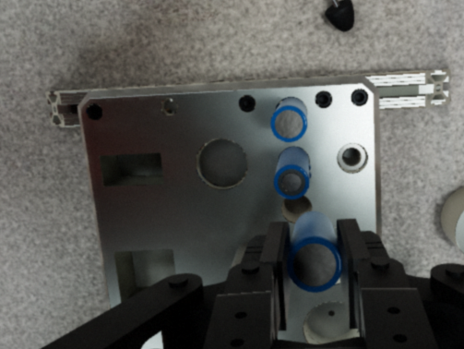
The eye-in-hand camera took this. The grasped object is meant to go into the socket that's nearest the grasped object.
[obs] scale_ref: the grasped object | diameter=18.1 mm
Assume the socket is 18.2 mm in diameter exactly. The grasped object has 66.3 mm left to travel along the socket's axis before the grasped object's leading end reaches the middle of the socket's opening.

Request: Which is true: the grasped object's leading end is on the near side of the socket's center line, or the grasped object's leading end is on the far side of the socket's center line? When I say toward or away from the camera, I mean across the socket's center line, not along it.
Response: Near side
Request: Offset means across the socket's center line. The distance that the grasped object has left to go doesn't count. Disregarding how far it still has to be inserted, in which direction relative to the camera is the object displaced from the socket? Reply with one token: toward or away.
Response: toward
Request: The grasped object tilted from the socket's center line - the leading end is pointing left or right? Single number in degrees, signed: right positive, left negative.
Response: 1
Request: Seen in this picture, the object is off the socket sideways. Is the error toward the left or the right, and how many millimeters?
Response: Toward the right, 8.9 mm
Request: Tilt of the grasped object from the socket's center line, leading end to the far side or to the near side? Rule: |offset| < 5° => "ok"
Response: Far side
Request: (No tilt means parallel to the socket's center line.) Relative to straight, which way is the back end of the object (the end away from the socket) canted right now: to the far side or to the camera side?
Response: Camera side
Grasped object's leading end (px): (313, 230)
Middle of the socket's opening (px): (296, 208)
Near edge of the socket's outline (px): (296, 194)
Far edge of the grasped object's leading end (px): (313, 249)
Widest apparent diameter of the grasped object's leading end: 39 px
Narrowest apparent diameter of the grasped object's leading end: 38 px
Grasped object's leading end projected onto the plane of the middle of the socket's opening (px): (310, 190)
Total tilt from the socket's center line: 11°
